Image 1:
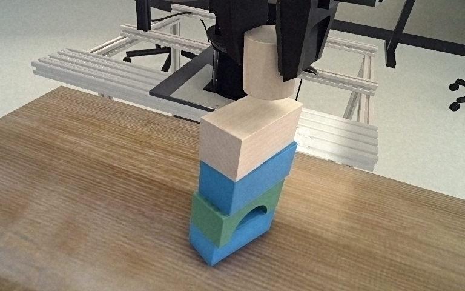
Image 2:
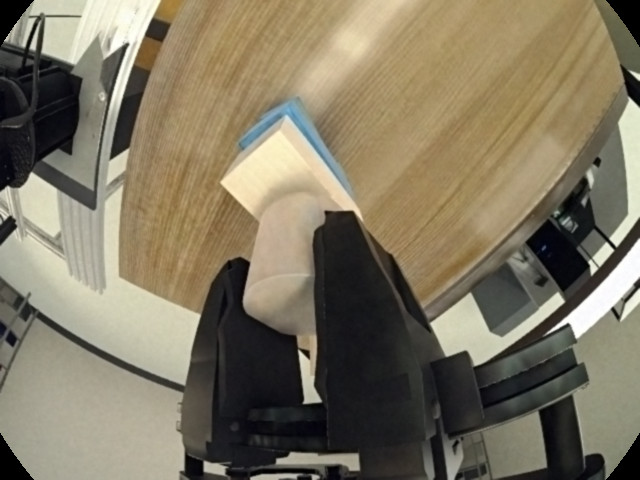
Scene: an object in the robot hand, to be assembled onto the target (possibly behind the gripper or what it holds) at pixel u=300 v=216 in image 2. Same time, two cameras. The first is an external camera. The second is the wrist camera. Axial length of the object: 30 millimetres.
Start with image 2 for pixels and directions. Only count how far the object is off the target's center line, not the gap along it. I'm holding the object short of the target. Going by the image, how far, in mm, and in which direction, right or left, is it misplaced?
1.8 mm, right
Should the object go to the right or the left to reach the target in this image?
The left
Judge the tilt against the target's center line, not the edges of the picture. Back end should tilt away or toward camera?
toward
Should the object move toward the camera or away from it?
away
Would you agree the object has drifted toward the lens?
Yes
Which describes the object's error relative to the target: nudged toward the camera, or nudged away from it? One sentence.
It's nudged toward the camera.
